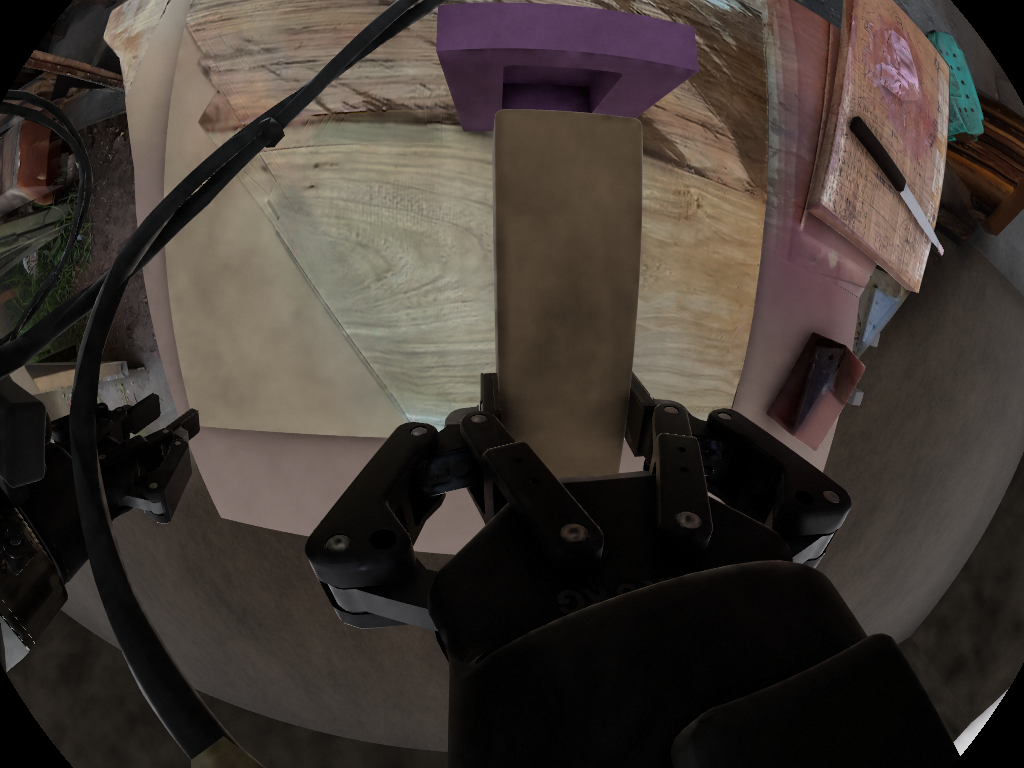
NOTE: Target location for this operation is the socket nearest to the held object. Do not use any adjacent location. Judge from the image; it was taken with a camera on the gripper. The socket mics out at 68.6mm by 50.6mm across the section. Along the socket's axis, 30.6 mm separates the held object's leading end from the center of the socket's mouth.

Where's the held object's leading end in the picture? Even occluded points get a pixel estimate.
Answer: [555, 131]
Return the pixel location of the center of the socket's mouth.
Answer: [554, 93]
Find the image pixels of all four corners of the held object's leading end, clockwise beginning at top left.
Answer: [496, 107], [642, 117], [593, 150], [493, 146]
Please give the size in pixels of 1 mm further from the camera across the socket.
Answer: 0.7
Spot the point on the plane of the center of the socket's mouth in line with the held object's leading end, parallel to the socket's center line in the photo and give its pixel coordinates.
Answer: [554, 66]
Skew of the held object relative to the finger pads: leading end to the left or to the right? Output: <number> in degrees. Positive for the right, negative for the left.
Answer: 0
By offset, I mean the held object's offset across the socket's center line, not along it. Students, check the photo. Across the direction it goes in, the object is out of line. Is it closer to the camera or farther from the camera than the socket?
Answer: Closer
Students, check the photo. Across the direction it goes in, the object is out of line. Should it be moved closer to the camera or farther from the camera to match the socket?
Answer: Farther
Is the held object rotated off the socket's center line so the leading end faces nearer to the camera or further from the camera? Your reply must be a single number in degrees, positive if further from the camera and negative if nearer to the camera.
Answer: -1
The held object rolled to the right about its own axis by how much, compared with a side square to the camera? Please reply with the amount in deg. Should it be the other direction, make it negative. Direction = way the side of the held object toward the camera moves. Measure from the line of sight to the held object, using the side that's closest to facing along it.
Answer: 9
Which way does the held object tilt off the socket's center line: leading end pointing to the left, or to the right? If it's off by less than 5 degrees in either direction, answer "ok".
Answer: ok
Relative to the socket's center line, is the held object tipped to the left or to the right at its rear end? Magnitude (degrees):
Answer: 0 degrees
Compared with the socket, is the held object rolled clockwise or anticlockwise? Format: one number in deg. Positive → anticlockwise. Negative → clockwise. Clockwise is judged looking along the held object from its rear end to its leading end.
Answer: -1
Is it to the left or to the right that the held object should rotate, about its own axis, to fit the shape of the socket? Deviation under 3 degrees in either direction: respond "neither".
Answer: neither
